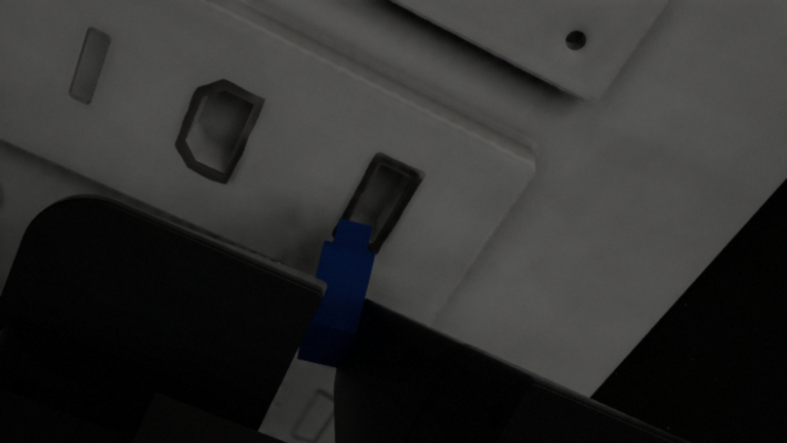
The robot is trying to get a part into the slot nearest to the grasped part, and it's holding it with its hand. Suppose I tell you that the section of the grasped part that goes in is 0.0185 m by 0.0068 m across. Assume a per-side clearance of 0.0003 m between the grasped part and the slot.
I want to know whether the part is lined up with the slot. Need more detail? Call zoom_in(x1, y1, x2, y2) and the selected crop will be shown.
zoom_in(130, 30, 460, 360)
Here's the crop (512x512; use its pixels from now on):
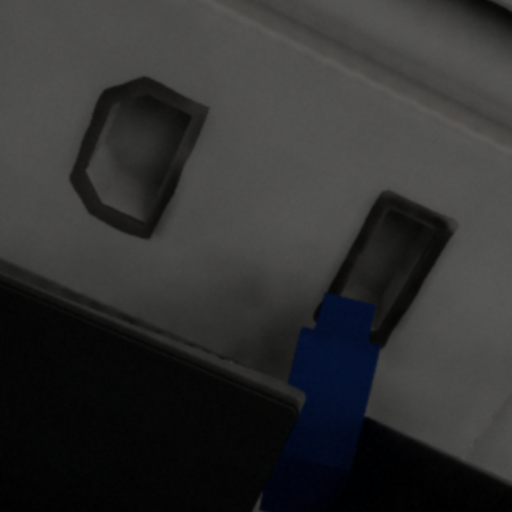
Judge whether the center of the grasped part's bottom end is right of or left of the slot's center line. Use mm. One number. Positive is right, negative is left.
-4.0
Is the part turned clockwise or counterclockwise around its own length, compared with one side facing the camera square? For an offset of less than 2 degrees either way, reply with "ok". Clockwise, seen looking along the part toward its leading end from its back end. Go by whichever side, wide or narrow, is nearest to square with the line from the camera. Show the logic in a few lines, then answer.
Across its leading end, its midline runs from [312, 346] to [362, 358]
Square to the camera, that would run from [312, 346] to [362, 358]
So it's rolled about 0°
Answer: ok
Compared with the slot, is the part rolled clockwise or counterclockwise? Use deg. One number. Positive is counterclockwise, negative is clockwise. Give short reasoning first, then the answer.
Across its leading end, its midline runs from [312, 346] to [362, 358]
Matched to the slot, that would run from [314, 342] to [360, 363]
So it's rolled about 14° counterclockwise
Answer: 14
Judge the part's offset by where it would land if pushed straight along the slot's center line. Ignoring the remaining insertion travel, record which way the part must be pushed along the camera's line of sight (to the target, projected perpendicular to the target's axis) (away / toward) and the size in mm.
Toward, 6.5 mm
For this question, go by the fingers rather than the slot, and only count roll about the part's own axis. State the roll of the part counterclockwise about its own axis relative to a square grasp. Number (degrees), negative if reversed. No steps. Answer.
13
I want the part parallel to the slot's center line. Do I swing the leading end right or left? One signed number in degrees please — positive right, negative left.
-1
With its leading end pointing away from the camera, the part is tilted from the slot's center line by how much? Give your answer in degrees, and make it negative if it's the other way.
-4
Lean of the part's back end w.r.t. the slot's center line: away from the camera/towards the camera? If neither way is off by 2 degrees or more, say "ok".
away
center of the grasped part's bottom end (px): [337, 352]
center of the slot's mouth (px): [382, 273]
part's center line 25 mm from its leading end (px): [305, 484]
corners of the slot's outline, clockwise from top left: [389, 207], [438, 231], [376, 335], [328, 314]
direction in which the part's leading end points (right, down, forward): [0.10, -0.58, 0.81]
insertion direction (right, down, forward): [0.07, -0.53, 0.85]
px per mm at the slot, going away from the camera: 6.2
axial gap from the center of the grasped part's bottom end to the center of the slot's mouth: 11.3 mm
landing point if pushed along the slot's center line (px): [346, 307]
